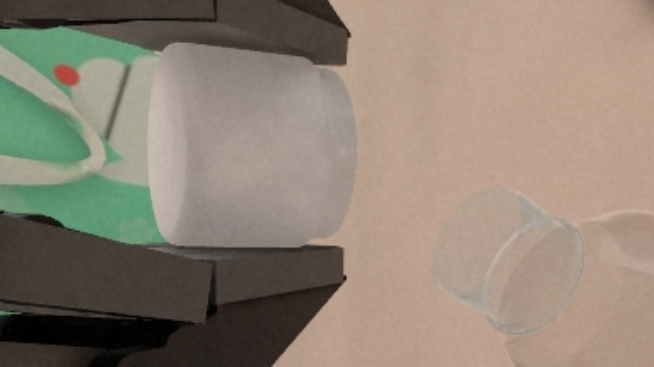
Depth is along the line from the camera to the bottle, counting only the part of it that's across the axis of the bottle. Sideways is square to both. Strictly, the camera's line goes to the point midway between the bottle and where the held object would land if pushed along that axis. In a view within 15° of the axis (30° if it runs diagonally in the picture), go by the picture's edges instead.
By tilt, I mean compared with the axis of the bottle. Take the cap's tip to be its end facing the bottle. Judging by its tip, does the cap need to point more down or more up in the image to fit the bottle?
down

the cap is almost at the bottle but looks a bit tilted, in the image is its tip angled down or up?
its tip is angled up.

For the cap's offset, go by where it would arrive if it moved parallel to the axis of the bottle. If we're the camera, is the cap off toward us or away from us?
toward us

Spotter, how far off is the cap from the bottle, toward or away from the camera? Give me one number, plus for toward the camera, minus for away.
+5 mm

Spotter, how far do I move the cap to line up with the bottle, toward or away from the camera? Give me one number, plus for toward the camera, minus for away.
-5 mm

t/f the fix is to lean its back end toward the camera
true

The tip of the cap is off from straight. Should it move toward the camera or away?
away

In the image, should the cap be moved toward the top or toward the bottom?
Top
